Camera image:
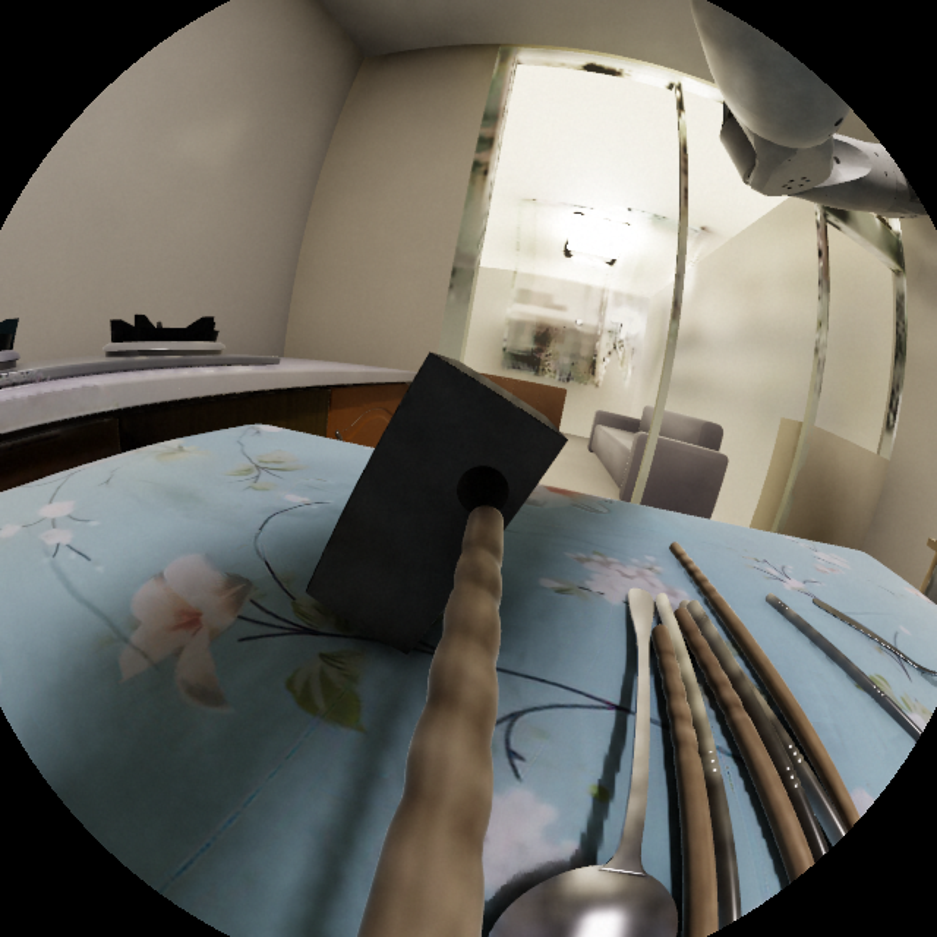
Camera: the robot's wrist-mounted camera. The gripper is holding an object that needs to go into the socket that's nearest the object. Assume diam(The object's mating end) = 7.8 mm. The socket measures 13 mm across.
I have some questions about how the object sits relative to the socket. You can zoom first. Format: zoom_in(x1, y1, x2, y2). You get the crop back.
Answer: zoom_in(410, 450, 570, 610)
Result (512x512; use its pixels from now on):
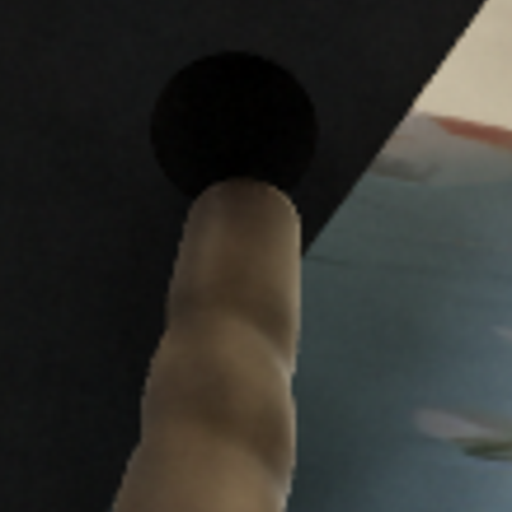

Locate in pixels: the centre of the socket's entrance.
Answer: (233, 132)

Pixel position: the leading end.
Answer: (243, 226)

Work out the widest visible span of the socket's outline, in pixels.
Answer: 168 px

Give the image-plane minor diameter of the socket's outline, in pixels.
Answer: 157 px

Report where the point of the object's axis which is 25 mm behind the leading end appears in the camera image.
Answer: (216, 422)

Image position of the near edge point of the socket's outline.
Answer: (247, 52)

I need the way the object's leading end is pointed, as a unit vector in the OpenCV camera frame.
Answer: [0.10, -0.26, 0.96]

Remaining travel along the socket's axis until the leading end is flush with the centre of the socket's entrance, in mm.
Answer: 12 mm

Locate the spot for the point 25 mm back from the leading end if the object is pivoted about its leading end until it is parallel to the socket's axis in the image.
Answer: (213, 420)

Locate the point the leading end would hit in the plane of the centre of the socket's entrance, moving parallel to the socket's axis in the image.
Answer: (252, 167)

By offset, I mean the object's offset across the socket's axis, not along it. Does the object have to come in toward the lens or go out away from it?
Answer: in

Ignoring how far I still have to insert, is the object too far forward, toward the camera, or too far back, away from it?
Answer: It's too far back.
